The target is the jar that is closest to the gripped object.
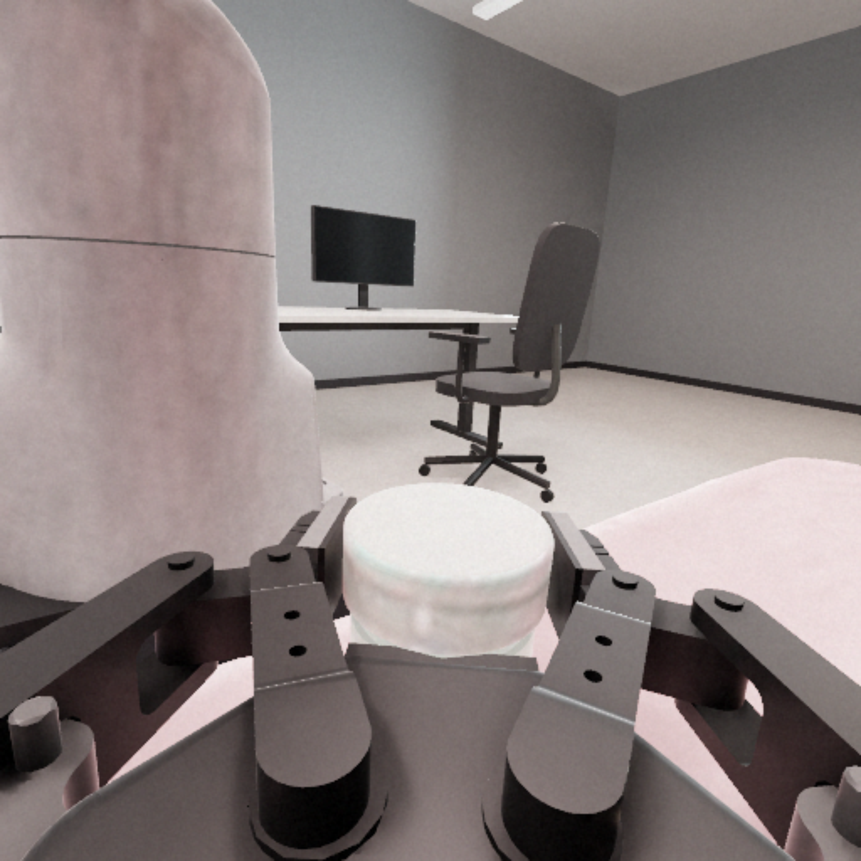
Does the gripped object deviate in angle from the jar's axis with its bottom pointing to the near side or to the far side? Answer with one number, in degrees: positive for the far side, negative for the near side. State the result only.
0.7
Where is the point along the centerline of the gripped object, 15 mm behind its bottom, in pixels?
(447, 537)
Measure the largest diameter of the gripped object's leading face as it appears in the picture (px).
203
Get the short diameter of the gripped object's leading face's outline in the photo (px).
117
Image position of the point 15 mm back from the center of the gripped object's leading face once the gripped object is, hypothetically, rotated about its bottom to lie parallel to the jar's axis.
(446, 537)
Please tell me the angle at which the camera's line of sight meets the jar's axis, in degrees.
55.8
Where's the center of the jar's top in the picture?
(443, 605)
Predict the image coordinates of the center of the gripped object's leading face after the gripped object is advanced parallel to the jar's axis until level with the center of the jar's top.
(442, 603)
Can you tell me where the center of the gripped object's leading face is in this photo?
(444, 586)
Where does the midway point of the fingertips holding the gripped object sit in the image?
(446, 538)
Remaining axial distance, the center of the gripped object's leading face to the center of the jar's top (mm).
5 mm
